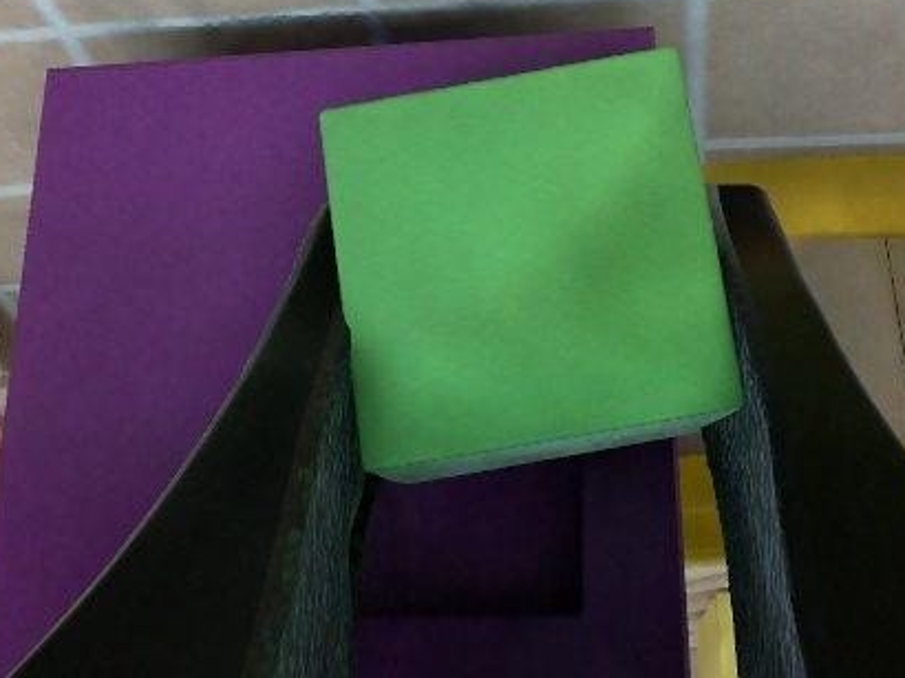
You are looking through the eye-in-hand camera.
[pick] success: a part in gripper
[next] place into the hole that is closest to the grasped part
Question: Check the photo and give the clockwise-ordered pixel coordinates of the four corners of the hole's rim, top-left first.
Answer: [280, 314], [581, 302], [591, 616], [265, 618]
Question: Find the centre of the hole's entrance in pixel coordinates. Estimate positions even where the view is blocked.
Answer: [426, 456]
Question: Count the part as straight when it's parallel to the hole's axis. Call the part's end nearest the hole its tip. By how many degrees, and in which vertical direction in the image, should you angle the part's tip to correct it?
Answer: 6° down
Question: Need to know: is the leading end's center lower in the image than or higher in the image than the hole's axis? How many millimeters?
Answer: Higher, 15.4 mm
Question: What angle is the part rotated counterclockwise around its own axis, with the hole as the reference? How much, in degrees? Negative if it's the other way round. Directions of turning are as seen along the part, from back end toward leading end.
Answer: 9
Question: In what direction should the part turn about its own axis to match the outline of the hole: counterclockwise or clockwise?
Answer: Clockwise
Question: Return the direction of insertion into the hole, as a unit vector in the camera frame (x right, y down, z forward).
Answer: [0.15, 0.35, 0.93]
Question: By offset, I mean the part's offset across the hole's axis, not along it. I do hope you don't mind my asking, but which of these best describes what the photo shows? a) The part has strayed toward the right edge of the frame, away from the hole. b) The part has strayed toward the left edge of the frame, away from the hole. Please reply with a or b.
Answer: a
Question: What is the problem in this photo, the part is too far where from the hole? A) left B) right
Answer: B
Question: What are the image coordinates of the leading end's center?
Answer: [534, 310]
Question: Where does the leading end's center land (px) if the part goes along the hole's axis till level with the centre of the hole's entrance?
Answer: [539, 323]
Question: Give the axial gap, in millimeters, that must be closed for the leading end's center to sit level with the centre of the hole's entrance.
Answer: Hard to tell from nearly end-on: probably 1 to 17 mm. A look from the side would help.
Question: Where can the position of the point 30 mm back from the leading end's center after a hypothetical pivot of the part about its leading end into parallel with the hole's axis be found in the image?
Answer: [500, 227]
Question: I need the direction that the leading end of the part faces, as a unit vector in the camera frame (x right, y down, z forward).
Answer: [0.06, 0.25, 0.97]
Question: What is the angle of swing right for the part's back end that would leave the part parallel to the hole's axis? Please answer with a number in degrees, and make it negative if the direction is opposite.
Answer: -5
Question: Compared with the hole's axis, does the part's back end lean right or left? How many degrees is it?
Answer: Right, 5°
